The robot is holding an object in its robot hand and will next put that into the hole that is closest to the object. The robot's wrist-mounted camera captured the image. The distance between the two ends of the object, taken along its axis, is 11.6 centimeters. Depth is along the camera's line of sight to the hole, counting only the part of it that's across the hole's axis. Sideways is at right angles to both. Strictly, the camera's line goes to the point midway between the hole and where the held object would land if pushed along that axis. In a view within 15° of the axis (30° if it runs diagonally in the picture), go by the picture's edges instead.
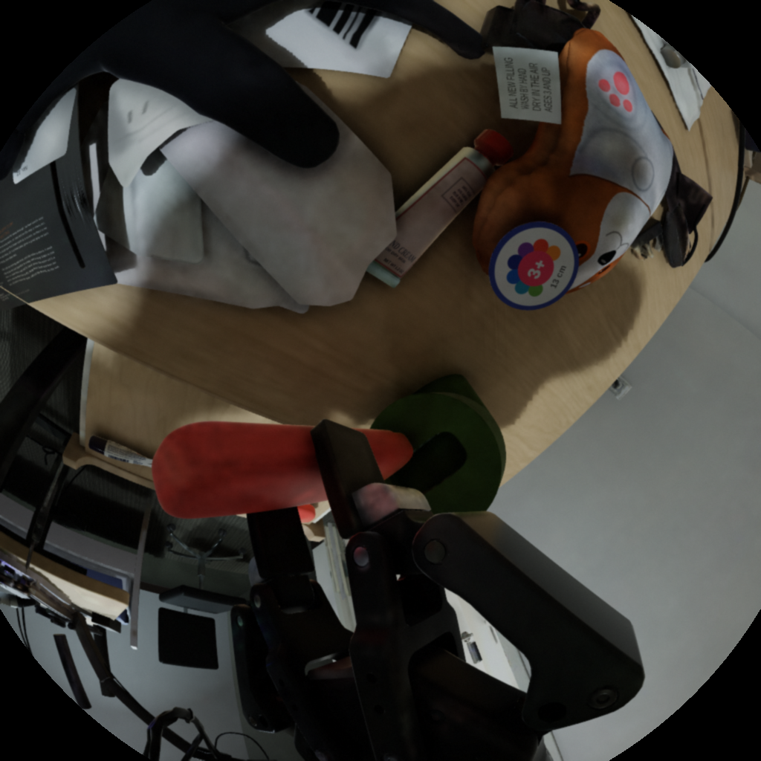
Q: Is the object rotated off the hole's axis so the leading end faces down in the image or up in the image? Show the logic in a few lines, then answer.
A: Leading end at (380, 462)
50 mm back along its center line: (320, 468)
If it were straight, that would be at (322, 487)
The difference has a component of 17.8 px up in the image
At about 2.49 px/mm, that's 17.8 / 2.49 = 7.1 mm
Its tail end leans asin(7.1 / 50) = 8° that way, so its leading end points down in the image
Final answer: Down
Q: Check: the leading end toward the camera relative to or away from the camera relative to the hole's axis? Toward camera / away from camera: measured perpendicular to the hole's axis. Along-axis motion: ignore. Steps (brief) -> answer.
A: Leading end at (380, 462), hole at (426, 467)
Gap along the axis ≈ 6.1 mm
Pushed straight in, it lands at (386, 460)
Its miss has a component of 32.0 px away from the camera
Scale that way ≈ 1.67 px/mm
Offset = 32.0 / 1.67 = 19.2 mm
Final answer: Away
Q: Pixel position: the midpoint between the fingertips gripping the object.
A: (298, 461)
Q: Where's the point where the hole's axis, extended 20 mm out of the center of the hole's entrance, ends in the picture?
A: (412, 477)
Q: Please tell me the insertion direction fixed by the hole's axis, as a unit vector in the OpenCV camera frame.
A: [0.47, 0.03, 0.88]
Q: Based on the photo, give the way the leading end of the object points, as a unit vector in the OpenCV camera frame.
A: [0.48, 0.18, 0.86]
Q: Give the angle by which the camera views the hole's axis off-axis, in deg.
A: 24
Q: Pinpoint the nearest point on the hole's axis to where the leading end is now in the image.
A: (422, 470)
